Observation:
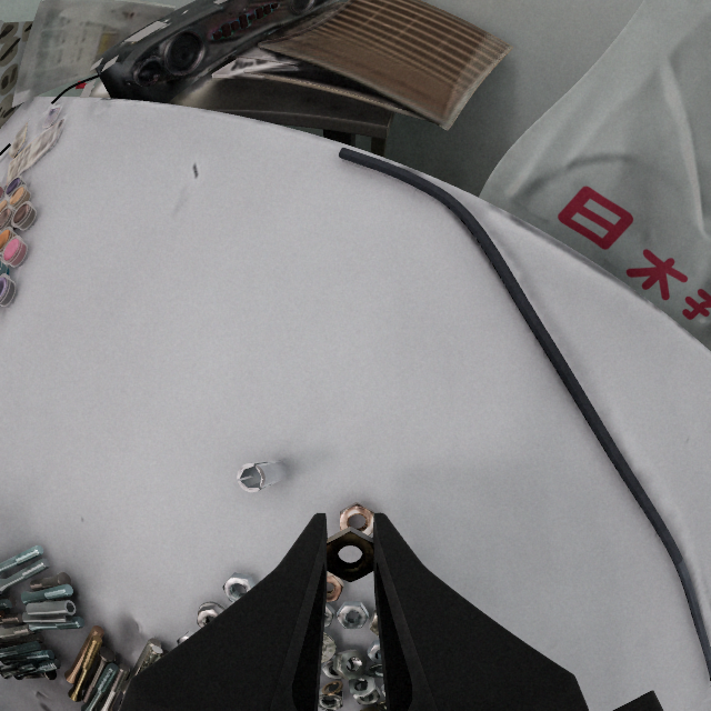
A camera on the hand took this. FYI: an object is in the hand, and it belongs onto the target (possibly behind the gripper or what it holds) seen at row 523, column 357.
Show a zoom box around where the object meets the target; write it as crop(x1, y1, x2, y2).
crop(280, 480, 400, 600)
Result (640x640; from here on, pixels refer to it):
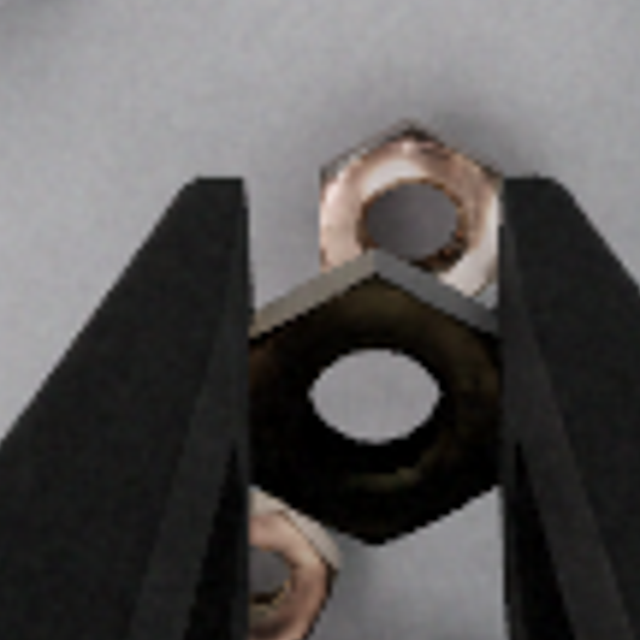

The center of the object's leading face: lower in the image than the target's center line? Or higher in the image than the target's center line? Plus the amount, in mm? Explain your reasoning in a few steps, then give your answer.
Leading end at (374, 379), target at (413, 231)
Gap along the axis ≈ 51.3 mm
Pushed straight on, it lands at (373, 212)
Its miss has a component of 19.0 px toward the top of the picture
Scale that way ≈ 11.2 px/mm
Offset = 19.0 / 11.2 = 1.7 mm
So: Higher, 1.7 mm

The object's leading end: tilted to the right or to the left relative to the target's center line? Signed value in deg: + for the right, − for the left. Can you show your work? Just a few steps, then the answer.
Leading end at (374, 379)
10 mm back along its center line: (375, 433)
If it were straight, that would be at (375, 429)
The difference has a component of 0.2 px to the right
At about 18.65 px/mm, that's 0.2 / 18.65 = 0.0 mm
Its rear end leans asin(0.0 / 10) = 0° that way
So: 0
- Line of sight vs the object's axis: 18 degrees
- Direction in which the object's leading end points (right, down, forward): [-0.02, 0.22, 0.97]
